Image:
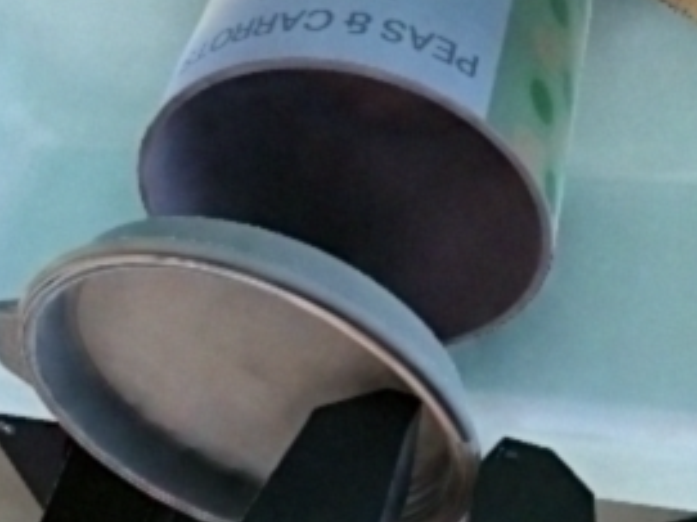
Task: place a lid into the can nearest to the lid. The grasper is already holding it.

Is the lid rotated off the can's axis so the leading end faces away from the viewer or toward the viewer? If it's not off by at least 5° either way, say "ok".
ok
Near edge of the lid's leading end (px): (296, 237)
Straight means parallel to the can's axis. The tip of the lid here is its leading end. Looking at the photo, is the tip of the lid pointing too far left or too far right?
It's pointing too far right.
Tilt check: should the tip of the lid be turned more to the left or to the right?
left
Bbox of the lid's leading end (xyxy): [63, 214, 468, 491]
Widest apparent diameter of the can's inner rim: 402 px
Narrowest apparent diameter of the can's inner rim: 259 px
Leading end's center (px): (256, 367)
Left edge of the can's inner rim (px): (147, 164)
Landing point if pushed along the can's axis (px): (304, 224)
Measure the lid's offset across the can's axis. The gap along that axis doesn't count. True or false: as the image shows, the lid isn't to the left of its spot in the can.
False
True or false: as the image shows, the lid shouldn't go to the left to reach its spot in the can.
True
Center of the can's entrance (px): (335, 223)
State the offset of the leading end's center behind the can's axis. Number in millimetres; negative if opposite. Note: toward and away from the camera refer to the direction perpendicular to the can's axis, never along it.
2
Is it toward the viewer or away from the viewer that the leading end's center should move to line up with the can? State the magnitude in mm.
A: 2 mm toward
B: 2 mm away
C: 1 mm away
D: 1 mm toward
A
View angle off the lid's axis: 57°
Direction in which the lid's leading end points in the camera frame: [0.36, -0.72, 0.59]
